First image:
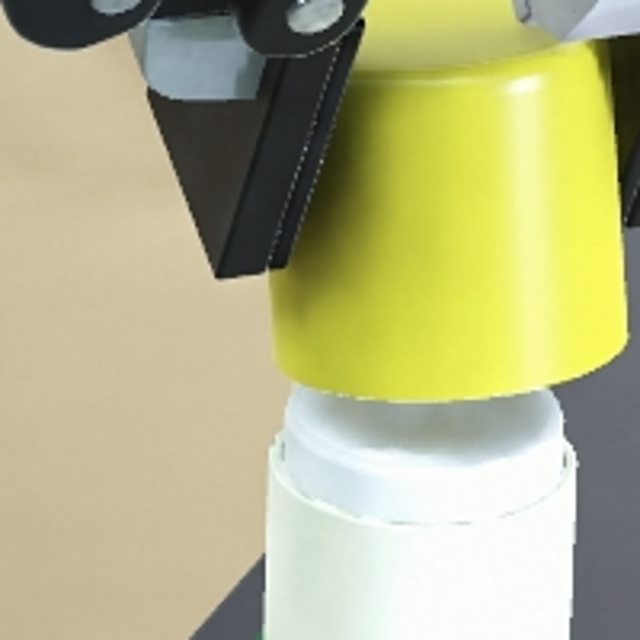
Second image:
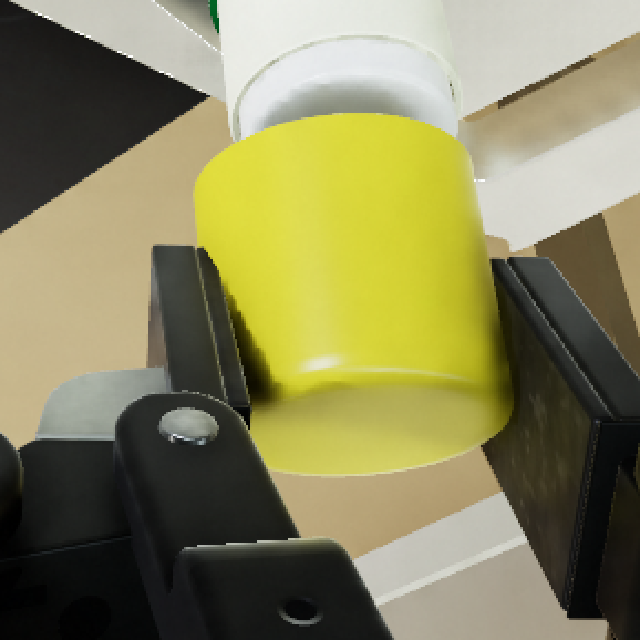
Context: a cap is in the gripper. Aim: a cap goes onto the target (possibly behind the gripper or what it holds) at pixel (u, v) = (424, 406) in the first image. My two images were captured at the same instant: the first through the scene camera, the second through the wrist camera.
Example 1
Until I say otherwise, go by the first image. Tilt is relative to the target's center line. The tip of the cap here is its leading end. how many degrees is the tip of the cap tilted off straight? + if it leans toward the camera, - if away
+9°

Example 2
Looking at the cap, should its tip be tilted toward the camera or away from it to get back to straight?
away

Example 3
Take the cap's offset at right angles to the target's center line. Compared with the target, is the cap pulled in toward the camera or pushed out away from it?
Pushed out

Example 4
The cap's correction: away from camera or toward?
Toward the camera.

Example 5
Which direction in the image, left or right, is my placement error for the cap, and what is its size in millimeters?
Right, 2 mm

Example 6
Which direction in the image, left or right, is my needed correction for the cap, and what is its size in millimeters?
Left, 2 mm

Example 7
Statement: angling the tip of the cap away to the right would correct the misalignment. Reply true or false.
false
